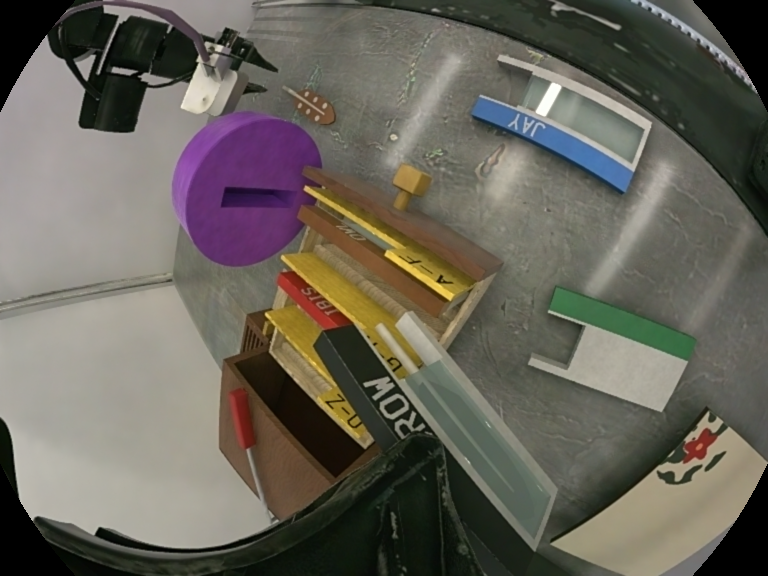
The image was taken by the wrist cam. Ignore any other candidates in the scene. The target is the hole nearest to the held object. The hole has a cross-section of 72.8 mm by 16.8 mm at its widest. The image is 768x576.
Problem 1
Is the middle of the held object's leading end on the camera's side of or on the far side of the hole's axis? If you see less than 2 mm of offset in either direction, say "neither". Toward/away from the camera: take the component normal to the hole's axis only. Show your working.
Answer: Leading end at (369, 326), hole at (261, 198)
Gap along the axis ≈ 144.4 mm
Pushed straight in, it lands at (236, 211)
Its miss has a component of 10.6 px towards the camera
Scale that way ≈ 0.95 px/mm
Offset = 10.6 / 0.95 = 11.2 mm
So: camera's side
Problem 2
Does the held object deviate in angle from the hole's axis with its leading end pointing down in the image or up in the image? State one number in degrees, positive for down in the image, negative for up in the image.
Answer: -13
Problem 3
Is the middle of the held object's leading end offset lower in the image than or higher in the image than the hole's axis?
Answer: lower
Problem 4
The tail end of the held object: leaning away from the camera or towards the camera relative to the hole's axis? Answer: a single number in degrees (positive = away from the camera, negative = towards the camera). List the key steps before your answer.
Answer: If it were straight, the held object would be seen about 71° from end-on
It's seen about 69° from end-on
Its tail end leans 71 - 69 = 2° towards the camera, so its leading end points away from the camera
So: -2
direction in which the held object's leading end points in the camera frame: [-0.57, -0.70, 0.42]
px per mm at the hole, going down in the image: 1.2
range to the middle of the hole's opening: 24.8 cm
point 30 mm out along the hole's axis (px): (280, 212)
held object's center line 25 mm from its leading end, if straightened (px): (406, 356)
